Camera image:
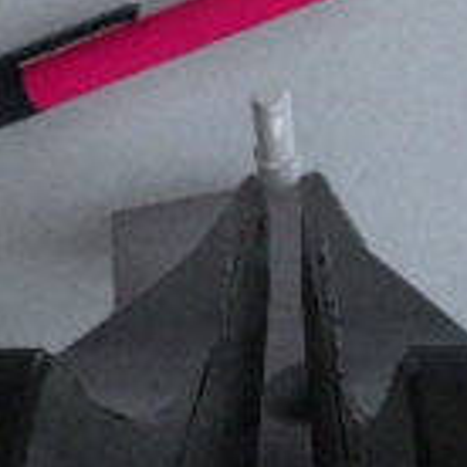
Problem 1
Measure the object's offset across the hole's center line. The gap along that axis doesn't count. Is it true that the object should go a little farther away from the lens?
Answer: No
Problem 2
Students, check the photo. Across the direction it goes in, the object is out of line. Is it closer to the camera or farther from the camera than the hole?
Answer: Farther
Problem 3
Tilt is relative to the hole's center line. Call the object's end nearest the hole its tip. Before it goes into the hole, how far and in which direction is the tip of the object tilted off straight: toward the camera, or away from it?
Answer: 26° away from the camera
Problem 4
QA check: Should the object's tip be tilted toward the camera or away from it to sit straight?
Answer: The tip should be tilted 26° toward the camera.
